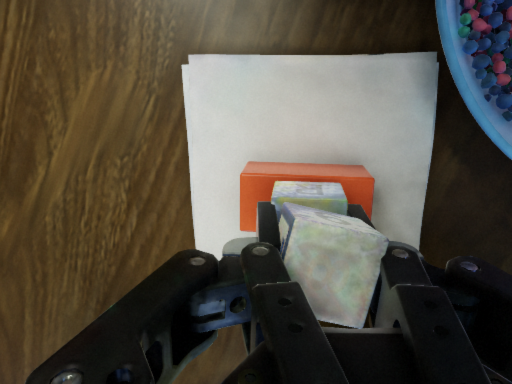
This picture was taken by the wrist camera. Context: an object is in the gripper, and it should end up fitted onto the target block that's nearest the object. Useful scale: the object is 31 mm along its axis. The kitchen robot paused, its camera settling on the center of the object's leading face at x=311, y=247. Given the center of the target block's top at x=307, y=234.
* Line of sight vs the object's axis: 19°
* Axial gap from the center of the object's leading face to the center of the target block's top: 9 mm
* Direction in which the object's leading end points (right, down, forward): [-0.04, -0.14, 0.99]

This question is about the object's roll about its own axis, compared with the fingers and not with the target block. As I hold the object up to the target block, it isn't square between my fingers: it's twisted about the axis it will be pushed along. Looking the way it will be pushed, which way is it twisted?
Clockwise

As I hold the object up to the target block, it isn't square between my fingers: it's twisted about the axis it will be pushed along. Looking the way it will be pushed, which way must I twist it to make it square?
Counterclockwise
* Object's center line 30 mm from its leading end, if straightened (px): x=315, y=285

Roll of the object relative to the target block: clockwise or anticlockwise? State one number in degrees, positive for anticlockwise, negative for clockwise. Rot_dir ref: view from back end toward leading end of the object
-14

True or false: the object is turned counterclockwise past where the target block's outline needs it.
False
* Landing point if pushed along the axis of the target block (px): x=310, y=239

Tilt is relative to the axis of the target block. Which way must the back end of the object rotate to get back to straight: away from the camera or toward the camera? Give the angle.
Away from the camera, 5°

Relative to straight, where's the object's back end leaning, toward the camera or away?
It's leaning toward the camera.

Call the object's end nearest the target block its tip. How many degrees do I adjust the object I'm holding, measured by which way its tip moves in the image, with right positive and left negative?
8°

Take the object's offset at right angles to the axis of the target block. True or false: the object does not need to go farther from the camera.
True

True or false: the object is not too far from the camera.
False
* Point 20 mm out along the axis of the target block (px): x=309, y=255
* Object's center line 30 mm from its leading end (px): x=329, y=275
